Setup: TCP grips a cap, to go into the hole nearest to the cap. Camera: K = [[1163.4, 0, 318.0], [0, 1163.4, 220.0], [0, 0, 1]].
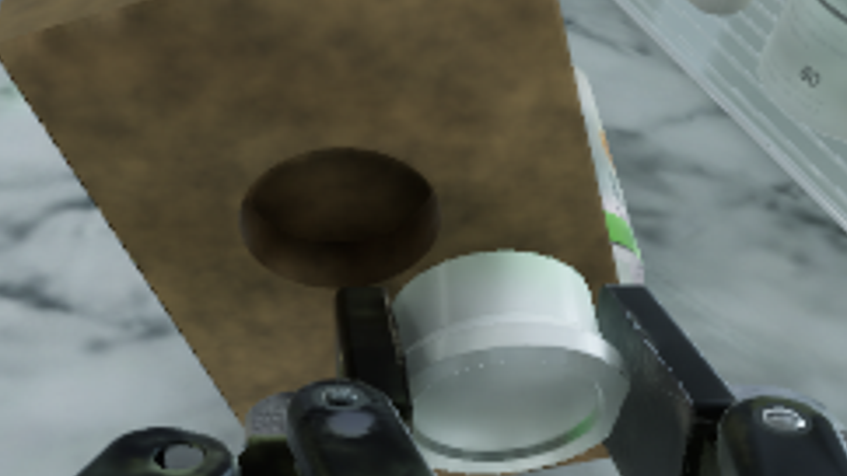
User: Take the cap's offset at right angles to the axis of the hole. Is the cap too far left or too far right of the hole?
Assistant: right
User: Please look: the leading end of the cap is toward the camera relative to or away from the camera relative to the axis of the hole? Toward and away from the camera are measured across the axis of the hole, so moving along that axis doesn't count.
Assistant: away
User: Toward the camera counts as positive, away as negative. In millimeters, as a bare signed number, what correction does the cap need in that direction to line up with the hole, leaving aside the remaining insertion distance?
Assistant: 4.1
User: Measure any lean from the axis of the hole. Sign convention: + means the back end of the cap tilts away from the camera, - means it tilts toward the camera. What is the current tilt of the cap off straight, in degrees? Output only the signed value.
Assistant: +4.7
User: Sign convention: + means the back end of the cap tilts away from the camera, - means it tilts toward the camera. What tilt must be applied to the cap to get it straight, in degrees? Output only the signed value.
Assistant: -4.7
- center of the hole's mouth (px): (340, 222)
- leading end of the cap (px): (488, 311)
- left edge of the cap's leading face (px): (388, 321)
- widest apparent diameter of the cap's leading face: 202 px
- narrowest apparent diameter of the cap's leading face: 113 px
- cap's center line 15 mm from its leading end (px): (502, 402)
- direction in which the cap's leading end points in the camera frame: [-0.03, -0.77, 0.64]
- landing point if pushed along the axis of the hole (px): (476, 229)
